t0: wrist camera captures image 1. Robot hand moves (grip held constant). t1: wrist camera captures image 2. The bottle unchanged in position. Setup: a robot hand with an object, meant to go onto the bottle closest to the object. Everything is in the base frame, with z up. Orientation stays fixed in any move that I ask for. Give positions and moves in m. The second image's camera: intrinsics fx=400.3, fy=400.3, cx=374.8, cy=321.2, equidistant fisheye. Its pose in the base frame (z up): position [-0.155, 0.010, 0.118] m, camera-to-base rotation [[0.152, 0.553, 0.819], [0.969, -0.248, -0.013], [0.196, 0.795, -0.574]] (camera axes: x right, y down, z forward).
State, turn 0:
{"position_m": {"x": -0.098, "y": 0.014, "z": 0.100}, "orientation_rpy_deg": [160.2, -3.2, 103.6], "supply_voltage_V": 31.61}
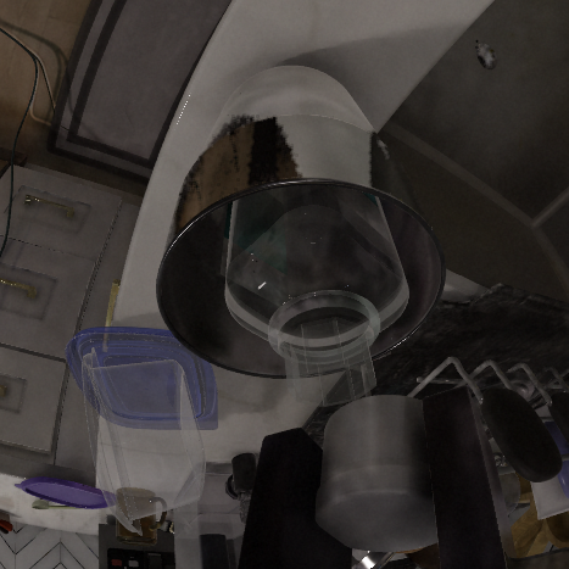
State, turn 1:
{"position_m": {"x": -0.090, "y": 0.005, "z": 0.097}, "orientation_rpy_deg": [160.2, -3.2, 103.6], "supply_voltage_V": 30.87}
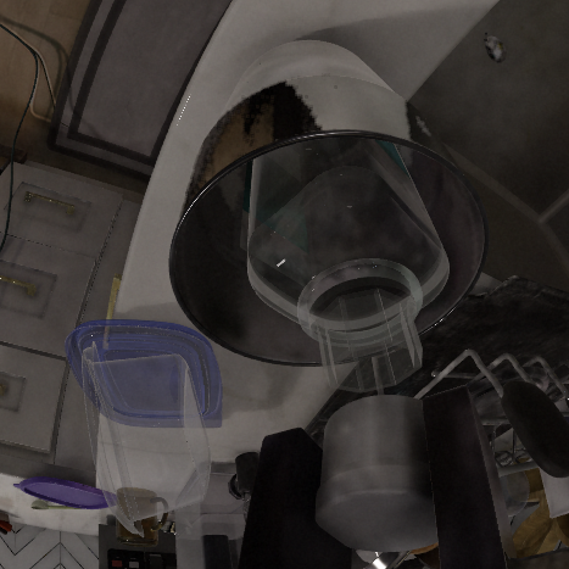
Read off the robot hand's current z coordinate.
0.097

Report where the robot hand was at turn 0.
{"x": -0.098, "y": 0.014, "z": 0.100}

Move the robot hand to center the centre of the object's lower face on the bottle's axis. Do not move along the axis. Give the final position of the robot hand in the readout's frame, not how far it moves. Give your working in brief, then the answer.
Now at {"x": -0.090, "y": 0.005, "z": 0.097}
Move by {"x": -0.010, "y": 0.001, "z": 0.000}
x: -0.090 - 0.010 = -0.100
y: 0.005 + 0.001 = 0.006
z: 0.097 + 0.000 = 0.097
=> {"x": -0.100, "y": 0.006, "z": 0.097}

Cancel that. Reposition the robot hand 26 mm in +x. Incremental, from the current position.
{"x": 0.026, "y": 0.000, "z": 0.000}
